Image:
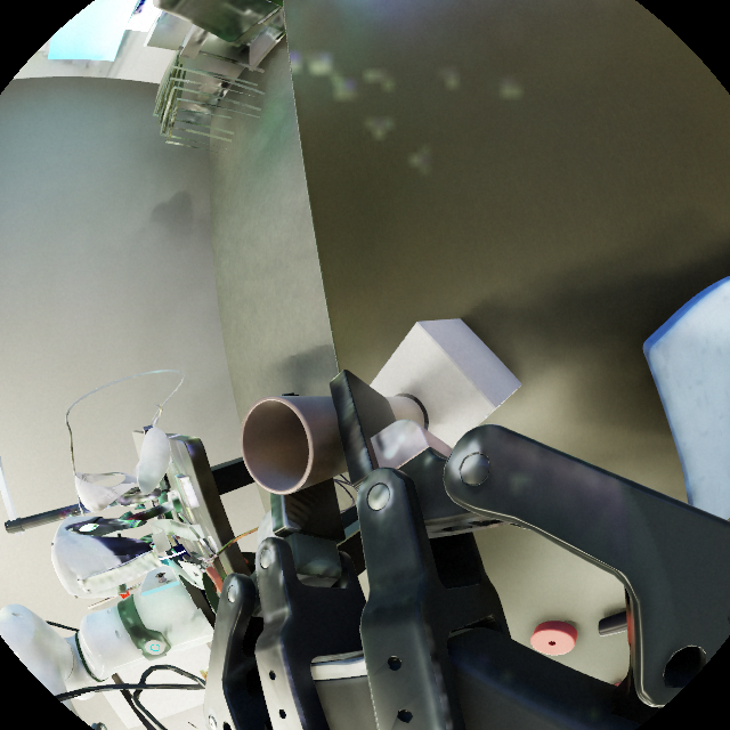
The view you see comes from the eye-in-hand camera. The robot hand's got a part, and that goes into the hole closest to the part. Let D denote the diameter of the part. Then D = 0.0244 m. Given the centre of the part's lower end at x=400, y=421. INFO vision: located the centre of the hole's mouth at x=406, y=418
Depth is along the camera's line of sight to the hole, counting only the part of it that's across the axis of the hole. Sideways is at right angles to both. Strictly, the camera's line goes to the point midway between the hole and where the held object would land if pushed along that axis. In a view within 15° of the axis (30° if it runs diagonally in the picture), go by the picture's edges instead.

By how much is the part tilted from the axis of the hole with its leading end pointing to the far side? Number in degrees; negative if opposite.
+20
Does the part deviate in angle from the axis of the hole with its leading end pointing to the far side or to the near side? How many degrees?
Far side, 20 degrees
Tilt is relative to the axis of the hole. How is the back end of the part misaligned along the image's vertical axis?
Tilted up
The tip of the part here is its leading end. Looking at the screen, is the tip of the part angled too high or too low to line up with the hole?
Too low
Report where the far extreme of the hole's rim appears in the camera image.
x=389, y=426
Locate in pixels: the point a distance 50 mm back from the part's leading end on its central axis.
x=350, y=431
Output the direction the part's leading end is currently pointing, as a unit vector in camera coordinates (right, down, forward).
[0.44, 0.09, 0.89]
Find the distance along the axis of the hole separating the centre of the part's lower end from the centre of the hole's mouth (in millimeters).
4.9 mm
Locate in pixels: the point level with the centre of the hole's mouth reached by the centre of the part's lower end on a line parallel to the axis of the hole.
x=406, y=418
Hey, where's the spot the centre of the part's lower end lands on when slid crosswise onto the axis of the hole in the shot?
x=400, y=420
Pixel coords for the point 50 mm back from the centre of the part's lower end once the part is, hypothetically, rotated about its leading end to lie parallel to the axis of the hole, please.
x=323, y=458
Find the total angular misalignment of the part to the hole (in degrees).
21 degrees
